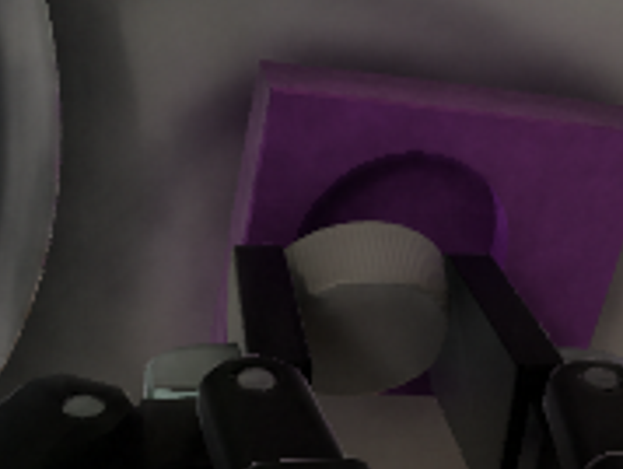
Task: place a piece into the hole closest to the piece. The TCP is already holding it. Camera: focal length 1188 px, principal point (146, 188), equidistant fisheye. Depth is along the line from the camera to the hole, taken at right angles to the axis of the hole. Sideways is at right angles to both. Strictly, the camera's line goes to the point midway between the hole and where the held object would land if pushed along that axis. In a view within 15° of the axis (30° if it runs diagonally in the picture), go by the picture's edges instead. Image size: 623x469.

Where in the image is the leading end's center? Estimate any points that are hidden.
(351, 289)

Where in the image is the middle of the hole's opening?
(402, 255)

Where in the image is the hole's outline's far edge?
(438, 337)

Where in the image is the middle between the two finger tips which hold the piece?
(354, 311)

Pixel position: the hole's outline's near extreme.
(361, 164)

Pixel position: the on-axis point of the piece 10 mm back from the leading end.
(362, 341)

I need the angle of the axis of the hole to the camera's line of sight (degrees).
32.6°

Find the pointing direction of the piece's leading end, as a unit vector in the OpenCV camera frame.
[-0.04, -0.69, 0.73]

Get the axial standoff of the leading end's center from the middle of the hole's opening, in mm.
4.7 mm

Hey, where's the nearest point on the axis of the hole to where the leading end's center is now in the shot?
(410, 270)

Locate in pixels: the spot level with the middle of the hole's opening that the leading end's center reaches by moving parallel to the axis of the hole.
(344, 273)

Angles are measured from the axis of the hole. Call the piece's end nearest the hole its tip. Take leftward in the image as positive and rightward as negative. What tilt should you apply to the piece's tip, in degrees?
8.4°

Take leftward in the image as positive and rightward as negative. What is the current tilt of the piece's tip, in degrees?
-8.4°

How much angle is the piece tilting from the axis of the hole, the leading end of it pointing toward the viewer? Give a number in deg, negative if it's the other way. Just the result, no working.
15.7

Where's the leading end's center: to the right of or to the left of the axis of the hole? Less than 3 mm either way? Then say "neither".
Left

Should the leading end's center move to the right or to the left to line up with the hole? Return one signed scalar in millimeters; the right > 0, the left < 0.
9.1
